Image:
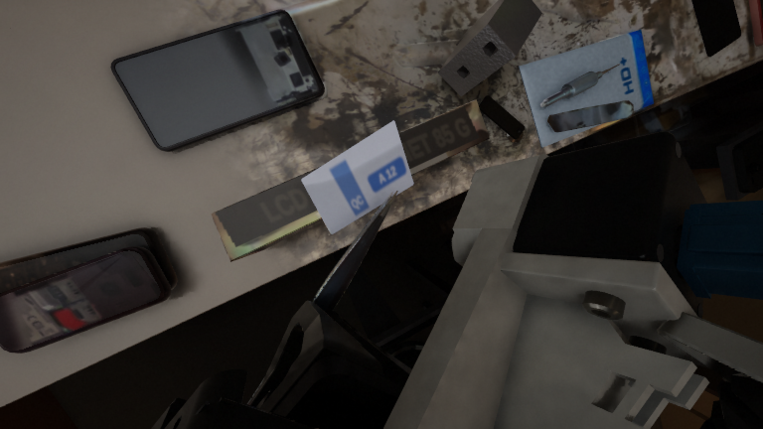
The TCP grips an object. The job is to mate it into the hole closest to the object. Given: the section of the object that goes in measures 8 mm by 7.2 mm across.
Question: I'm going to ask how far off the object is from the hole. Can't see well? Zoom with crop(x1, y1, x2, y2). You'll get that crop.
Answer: crop(310, 0, 580, 270)
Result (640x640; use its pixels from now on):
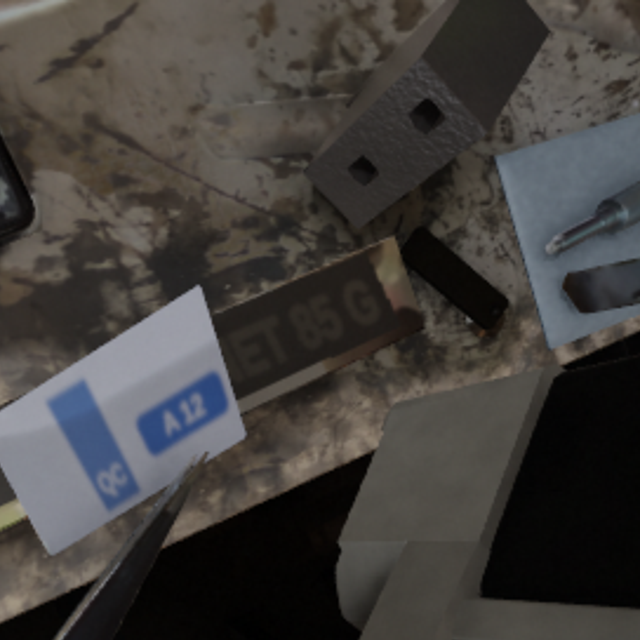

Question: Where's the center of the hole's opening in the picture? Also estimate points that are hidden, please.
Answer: [426, 117]

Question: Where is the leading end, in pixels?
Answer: [201, 453]

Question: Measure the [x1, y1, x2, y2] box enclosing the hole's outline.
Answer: [408, 97, 445, 134]

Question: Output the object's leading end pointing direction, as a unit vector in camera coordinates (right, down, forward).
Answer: [0.52, -0.82, 0.24]

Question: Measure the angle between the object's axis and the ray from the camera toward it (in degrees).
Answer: 71 degrees

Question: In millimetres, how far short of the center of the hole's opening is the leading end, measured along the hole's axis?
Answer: 140.5 mm

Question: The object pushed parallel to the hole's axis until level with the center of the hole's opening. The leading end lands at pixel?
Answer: [435, 100]

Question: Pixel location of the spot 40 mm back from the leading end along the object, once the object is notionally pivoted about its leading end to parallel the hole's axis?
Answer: [112, 588]

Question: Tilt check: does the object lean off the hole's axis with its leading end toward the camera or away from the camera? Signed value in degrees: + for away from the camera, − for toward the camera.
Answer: -4

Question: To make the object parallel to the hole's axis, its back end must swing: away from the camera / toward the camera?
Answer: toward

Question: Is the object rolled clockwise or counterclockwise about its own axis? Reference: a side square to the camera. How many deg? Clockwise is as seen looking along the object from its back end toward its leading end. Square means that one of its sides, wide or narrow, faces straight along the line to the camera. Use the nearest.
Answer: clockwise, 17 degrees

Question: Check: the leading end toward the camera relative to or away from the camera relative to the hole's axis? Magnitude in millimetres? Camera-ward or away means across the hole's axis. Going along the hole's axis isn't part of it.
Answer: toward, 6.2 mm

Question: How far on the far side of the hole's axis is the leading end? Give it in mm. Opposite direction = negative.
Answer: -6.2
